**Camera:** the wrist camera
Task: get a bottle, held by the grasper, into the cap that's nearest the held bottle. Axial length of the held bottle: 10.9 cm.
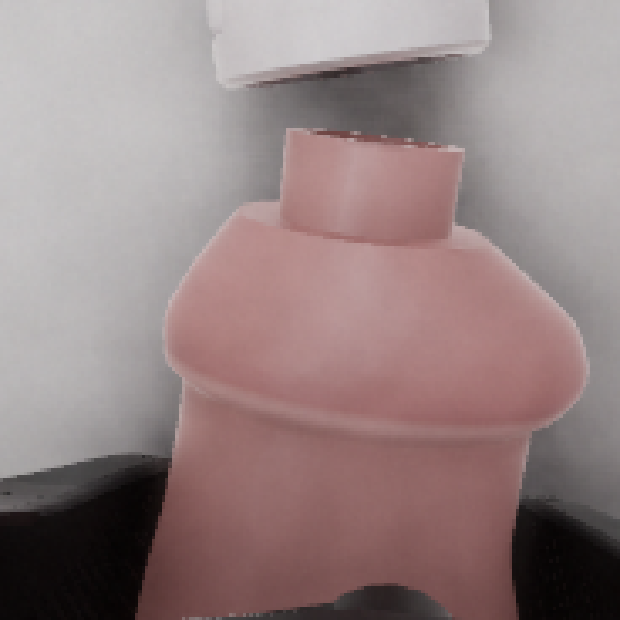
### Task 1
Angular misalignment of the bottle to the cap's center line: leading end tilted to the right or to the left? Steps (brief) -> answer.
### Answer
Leading end at [375, 138]
50 mm back along its center line: [321, 546]
If it were straight, that would be at [421, 546]
The difference has a component of 99.1 px to the left
At about 8.03 px/mm, that's 99.1 / 8.03 = 12.3 mm
Its rear end leans asin(12.3 / 50) = 14° that way, so its leading end points to the right
Final answer: Right
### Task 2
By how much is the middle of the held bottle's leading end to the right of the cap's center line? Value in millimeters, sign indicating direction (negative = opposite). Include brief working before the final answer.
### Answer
Leading end at [375, 138], cap at [352, 71]
Gap along the axis ≈ 7.2 mm
Pushed straight in, it lands at [367, 68]
Its miss has a component of 15.0 px to the right
Scale that way ≈ 9.59 px/mm
Offset = 15.0 / 9.59 = 1.6 mm
Final answer: 1.6
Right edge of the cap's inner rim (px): [469, 54]
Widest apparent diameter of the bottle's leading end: 179 px
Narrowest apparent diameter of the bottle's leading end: 8 px
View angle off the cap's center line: 88°
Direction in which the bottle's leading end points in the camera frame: [0.11, -0.96, -0.27]
